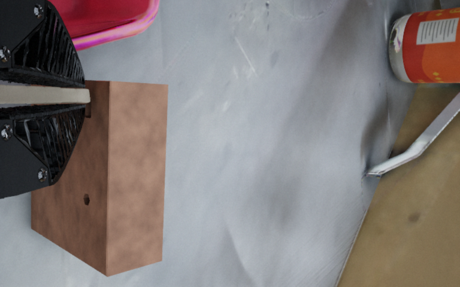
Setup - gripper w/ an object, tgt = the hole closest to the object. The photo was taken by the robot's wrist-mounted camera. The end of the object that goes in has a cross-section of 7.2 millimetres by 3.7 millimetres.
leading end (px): (88,96)
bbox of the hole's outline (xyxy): [84, 96, 91, 118]
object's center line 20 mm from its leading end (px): (47,95)
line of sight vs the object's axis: 58°
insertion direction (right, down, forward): [0.70, -0.05, 0.71]
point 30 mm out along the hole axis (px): (22,106)
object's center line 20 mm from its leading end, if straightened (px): (45,94)
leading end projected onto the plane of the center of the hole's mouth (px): (90,96)
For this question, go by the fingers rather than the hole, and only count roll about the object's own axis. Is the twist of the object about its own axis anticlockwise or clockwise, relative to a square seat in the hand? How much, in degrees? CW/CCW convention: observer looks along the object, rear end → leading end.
Unclear from this view: probably between 9° clockwise and 22° anticlockwise. A closer look or another angle would help.
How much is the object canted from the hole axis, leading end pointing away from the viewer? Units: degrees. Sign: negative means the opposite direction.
4
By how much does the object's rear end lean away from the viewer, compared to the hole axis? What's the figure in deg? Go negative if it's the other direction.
-4
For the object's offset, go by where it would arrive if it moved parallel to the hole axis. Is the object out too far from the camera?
No
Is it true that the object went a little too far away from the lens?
No
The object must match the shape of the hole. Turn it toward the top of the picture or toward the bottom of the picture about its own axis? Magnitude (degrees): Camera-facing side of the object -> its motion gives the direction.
Can't tell exactly from this view: somewhere between 7° up and 23° down. A closer look or another angle would help.
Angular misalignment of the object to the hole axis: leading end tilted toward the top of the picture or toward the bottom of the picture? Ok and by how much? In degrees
1° up
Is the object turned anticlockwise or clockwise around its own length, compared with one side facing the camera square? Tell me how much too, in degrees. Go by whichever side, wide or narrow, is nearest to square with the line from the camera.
Can't tell exactly from this view: somewhere between 0° and 31° anticlockwise. I'd look again from closer, or from another side.
